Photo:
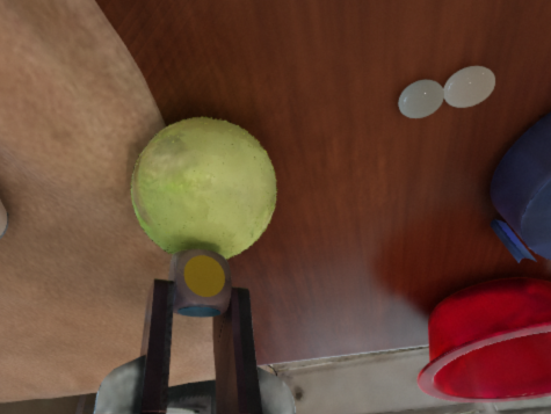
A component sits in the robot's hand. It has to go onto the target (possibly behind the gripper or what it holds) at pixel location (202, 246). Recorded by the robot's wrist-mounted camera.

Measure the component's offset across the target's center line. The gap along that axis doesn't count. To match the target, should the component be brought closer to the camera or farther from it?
Closer
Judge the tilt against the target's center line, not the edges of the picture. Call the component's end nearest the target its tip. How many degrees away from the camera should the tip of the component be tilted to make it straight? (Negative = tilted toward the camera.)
15°
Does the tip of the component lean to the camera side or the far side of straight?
It leans to the camera side, by 15°.
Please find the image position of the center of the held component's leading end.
[197, 257]
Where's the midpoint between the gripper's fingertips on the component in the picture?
[196, 291]
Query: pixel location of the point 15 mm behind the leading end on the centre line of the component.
[196, 298]
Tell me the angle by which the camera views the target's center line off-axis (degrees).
52 degrees
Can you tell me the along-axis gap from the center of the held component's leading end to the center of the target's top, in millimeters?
3.2 mm
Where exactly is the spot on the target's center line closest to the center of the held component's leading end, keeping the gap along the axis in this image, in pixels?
[202, 253]
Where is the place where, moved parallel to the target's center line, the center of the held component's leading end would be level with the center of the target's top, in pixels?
[197, 251]
